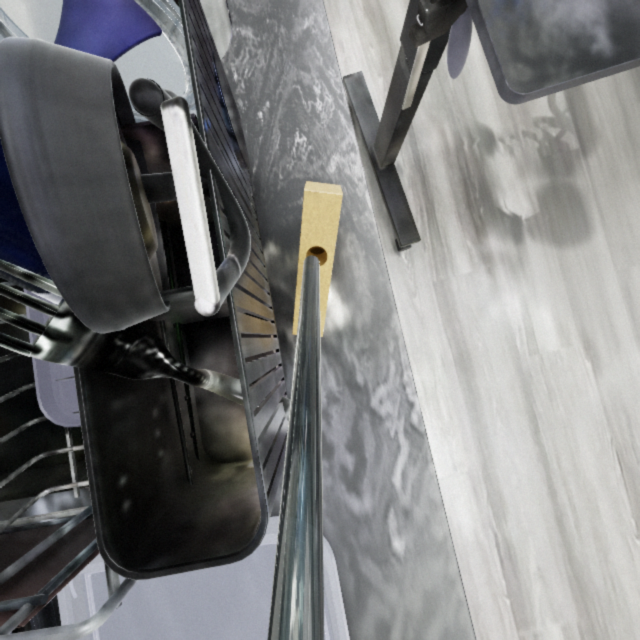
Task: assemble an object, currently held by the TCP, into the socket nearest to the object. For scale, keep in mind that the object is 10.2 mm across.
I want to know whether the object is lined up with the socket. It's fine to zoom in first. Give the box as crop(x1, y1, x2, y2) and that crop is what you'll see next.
crop(270, 210, 370, 310)
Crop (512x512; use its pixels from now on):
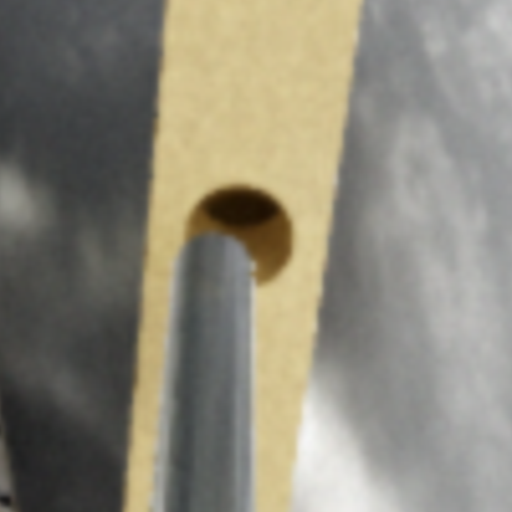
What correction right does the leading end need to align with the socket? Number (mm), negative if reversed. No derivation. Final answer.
3.1
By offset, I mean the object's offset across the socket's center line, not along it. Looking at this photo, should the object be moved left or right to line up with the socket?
It should be moved right.
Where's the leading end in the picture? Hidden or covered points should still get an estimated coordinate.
(213, 271)
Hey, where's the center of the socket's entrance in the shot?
(239, 238)
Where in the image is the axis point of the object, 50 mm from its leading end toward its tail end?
(205, 457)
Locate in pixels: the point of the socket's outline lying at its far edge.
(235, 290)
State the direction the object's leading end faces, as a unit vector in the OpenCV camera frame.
[-0.01, -0.53, 0.85]
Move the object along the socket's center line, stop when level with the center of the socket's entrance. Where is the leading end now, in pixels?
(213, 262)
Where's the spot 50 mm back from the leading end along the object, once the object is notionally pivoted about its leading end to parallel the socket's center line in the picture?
(199, 451)
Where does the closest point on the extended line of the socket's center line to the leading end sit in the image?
(238, 247)
